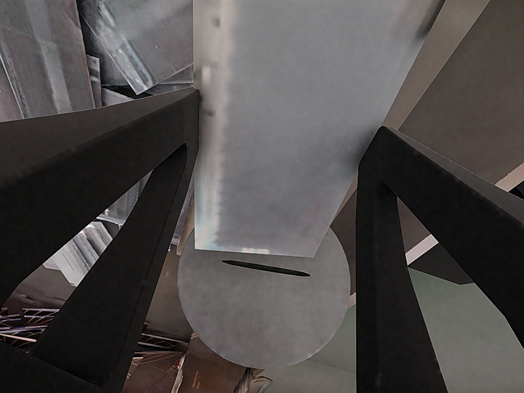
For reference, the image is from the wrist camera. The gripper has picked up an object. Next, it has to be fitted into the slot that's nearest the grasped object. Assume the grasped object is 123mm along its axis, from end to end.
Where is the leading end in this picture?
(255, 252)

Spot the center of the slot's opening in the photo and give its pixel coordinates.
(266, 268)

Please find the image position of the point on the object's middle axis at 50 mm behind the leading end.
(281, 152)

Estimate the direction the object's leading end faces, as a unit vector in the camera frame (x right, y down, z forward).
[-0.16, 0.70, 0.70]

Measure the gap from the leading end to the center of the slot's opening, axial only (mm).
43.5 mm

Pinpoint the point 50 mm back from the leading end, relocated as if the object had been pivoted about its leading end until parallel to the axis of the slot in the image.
(272, 187)

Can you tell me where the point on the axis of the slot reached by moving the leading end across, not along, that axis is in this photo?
(278, 239)

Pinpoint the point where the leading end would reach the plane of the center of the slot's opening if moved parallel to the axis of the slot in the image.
(248, 279)

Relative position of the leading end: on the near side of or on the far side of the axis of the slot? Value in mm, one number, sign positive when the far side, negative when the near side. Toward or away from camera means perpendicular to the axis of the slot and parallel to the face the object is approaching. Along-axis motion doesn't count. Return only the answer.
-9.0

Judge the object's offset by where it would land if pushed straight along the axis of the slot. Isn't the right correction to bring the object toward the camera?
No

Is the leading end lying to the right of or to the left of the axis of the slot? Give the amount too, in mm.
Left, 7.0 mm

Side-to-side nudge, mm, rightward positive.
7.0 mm

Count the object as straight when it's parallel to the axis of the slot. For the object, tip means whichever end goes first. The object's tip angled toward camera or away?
toward

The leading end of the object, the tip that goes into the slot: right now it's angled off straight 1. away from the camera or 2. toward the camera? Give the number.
2
